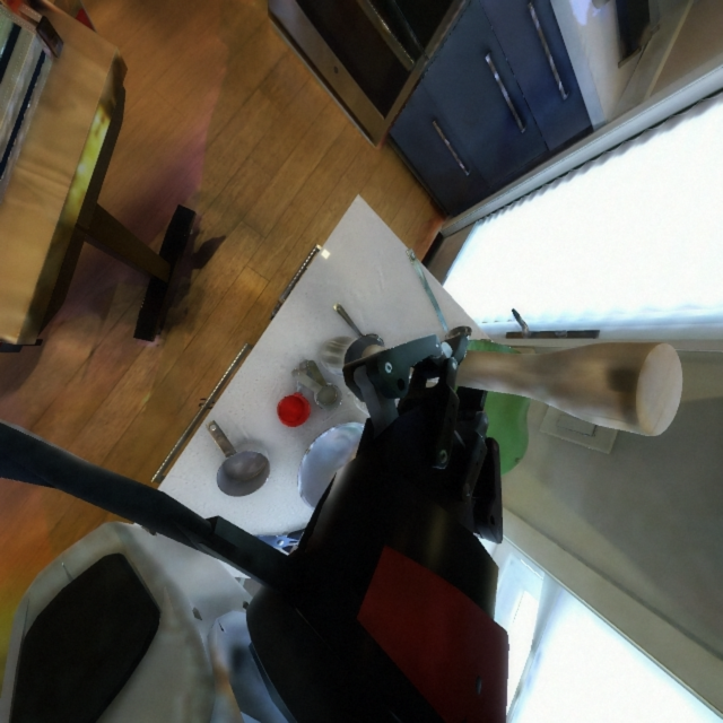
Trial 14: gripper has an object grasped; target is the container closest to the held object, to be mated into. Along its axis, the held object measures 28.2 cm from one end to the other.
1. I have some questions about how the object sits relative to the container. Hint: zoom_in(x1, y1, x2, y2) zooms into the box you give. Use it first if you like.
zoom_in(310, 280, 430, 400)
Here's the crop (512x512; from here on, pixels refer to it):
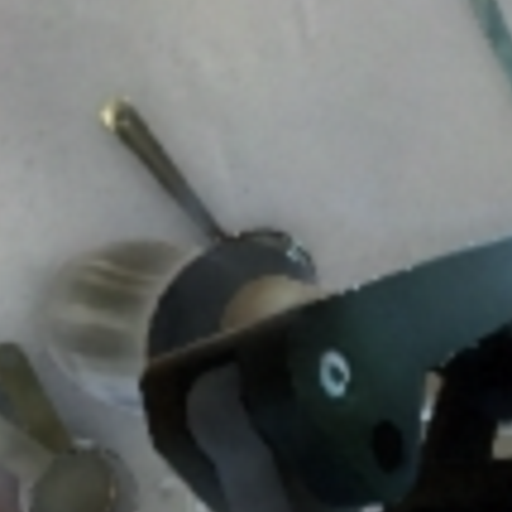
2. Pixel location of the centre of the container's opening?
[245, 348]
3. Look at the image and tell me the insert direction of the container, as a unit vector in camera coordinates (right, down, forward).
[-0.42, -0.10, 0.90]
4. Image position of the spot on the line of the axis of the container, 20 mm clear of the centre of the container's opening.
[270, 353]
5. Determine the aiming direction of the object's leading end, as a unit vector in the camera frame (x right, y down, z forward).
[-0.34, -0.06, 0.94]
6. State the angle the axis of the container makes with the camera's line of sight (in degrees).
27.3
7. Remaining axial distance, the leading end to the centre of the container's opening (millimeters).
Unclear from this far: roughly 0 to 19 mm. A closer look would settle it.
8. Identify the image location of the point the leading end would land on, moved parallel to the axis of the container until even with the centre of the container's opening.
[266, 331]
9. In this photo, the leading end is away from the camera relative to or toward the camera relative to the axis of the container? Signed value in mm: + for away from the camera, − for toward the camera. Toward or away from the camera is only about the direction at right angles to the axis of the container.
7.5
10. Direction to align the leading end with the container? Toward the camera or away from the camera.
Toward
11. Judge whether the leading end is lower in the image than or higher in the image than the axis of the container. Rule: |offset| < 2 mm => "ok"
Higher
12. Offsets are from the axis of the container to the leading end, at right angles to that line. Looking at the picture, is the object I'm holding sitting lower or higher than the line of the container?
higher
